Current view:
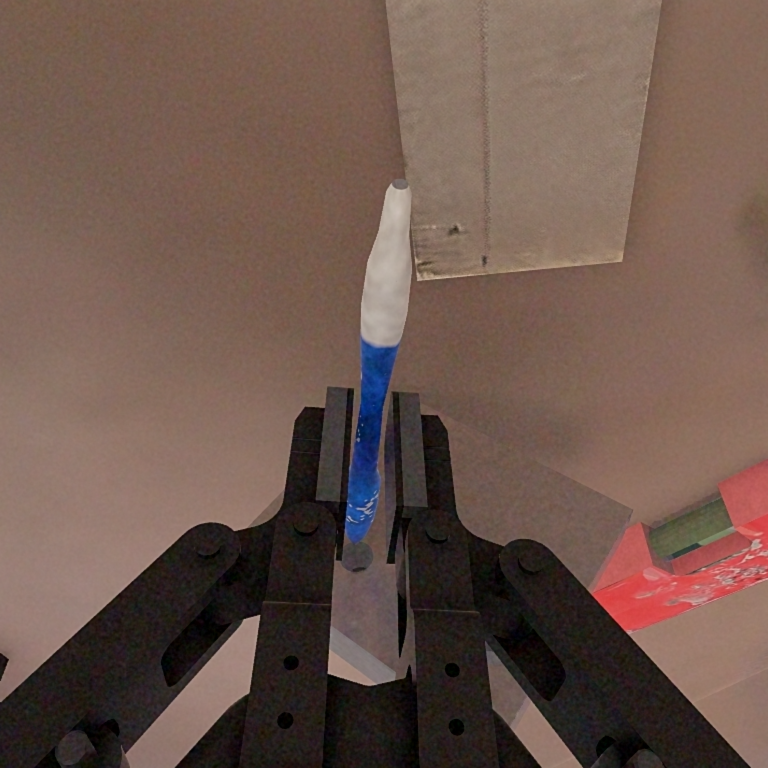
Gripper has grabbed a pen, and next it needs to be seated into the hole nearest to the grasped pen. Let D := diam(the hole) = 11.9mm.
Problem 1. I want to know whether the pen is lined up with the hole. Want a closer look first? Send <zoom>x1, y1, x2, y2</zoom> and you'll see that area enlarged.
<zoom>300, 480, 420, 600</zoom>
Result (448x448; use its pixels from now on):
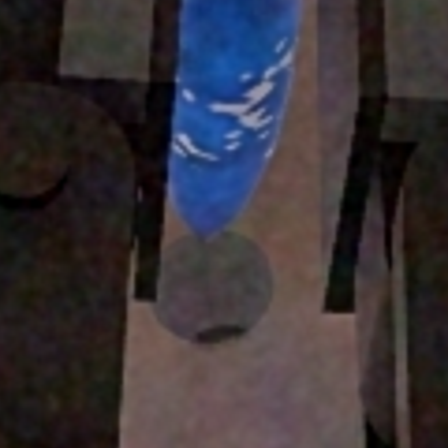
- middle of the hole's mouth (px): (210, 285)
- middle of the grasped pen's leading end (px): (202, 234)
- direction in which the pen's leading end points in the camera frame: [-0.09, 0.59, 0.81]
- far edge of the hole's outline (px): (201, 229)
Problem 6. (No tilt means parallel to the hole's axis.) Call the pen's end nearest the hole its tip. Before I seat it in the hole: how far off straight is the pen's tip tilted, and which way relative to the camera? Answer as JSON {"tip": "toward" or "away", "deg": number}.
{"tip": "away", "deg": 9}
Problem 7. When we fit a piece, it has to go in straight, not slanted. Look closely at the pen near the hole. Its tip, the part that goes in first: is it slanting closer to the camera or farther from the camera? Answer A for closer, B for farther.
B
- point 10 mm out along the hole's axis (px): (202, 229)
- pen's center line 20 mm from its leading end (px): (215, 140)
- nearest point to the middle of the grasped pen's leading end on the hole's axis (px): (204, 242)
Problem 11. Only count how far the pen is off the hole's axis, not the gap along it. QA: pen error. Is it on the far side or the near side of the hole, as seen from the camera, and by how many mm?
Far side, 1 mm
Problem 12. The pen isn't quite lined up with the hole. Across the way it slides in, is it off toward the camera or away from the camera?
away
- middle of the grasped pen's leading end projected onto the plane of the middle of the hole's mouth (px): (209, 277)
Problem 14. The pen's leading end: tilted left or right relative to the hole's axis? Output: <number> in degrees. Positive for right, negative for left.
-7
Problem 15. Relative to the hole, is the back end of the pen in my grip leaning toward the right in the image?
Yes
